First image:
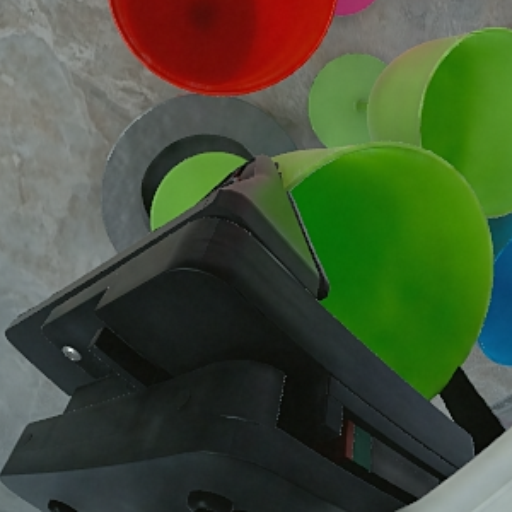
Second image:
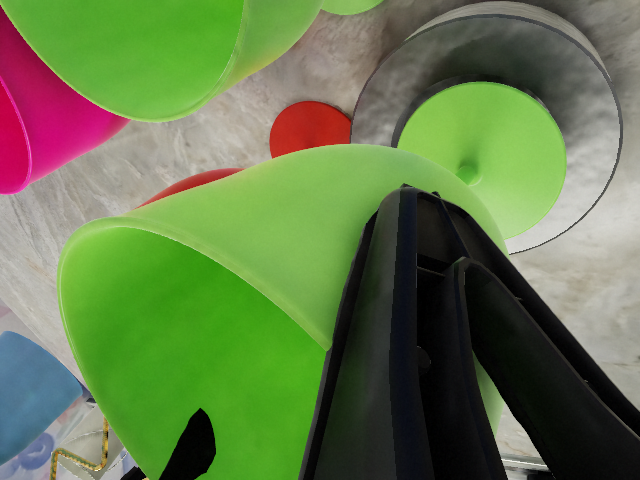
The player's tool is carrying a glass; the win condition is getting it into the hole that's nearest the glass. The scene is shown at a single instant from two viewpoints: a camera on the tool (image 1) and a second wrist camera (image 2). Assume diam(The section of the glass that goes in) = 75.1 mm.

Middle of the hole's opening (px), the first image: (206, 200)
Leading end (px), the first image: (216, 218)
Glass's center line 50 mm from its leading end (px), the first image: (244, 232)
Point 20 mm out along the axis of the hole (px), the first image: (209, 209)
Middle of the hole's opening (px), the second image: (468, 156)
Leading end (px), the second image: (472, 167)
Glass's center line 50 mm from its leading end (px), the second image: (437, 205)
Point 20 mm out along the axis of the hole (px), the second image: (462, 173)
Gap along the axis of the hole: 22.4 mm
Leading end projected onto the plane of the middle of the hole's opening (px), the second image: (478, 148)
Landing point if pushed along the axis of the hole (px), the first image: (212, 208)
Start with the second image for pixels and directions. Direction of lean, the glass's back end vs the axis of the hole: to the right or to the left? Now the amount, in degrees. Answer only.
Left, 10°
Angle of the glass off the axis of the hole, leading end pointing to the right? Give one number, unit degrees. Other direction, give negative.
+10
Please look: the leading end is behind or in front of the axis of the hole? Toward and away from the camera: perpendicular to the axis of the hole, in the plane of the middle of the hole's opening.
In front
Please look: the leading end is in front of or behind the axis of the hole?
In front
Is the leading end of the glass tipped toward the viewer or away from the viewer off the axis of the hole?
Away
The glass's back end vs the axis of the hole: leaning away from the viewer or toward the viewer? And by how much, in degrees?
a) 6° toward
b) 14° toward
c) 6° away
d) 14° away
a
